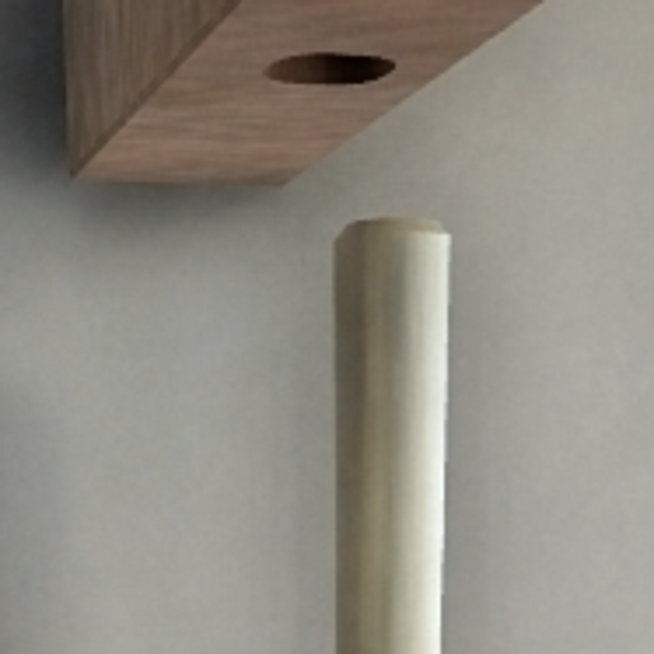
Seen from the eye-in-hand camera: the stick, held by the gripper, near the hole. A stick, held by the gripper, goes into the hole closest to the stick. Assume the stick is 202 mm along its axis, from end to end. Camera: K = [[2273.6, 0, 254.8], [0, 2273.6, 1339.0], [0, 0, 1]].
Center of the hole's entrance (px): (329, 69)
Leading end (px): (391, 223)
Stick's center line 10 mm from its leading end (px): (390, 402)
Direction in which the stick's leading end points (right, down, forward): [-0.02, -0.94, -0.35]
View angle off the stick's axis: 85°
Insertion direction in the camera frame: [-0.01, -0.96, -0.29]
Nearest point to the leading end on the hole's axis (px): (329, 213)
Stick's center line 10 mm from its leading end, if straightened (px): (390, 401)
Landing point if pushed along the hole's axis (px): (391, 83)
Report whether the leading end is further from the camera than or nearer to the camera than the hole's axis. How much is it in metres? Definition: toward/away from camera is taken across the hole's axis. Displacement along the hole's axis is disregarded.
0.0037 m further
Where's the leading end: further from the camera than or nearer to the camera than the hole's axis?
Further
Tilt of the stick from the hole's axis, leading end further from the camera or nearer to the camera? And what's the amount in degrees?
4° nearer
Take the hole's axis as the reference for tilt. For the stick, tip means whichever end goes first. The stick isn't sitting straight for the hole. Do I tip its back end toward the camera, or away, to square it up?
Toward
